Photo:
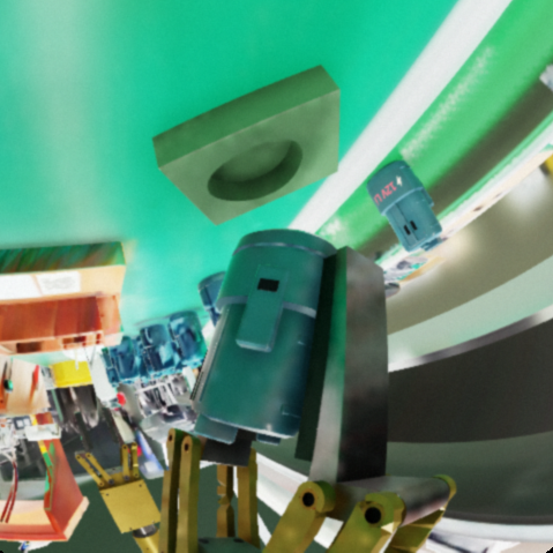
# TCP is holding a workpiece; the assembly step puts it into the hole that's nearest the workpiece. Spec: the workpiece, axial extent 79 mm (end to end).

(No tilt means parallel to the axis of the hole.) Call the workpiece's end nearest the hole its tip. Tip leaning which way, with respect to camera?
Away from the camera.
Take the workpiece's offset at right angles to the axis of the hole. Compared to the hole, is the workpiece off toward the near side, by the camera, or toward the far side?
Toward the far side, 2.7 mm.
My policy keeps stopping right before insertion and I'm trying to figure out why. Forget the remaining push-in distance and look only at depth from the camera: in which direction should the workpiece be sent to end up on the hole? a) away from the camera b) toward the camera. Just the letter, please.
b
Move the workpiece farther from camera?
No
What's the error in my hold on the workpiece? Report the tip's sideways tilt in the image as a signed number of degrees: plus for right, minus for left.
30.9°
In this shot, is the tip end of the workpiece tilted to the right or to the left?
It's tilted to the right.
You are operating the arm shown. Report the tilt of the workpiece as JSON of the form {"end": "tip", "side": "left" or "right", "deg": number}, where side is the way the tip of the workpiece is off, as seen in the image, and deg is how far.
{"end": "tip", "side": "right", "deg": 30.9}
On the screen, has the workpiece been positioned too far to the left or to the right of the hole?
It has been positioned too far to the left.
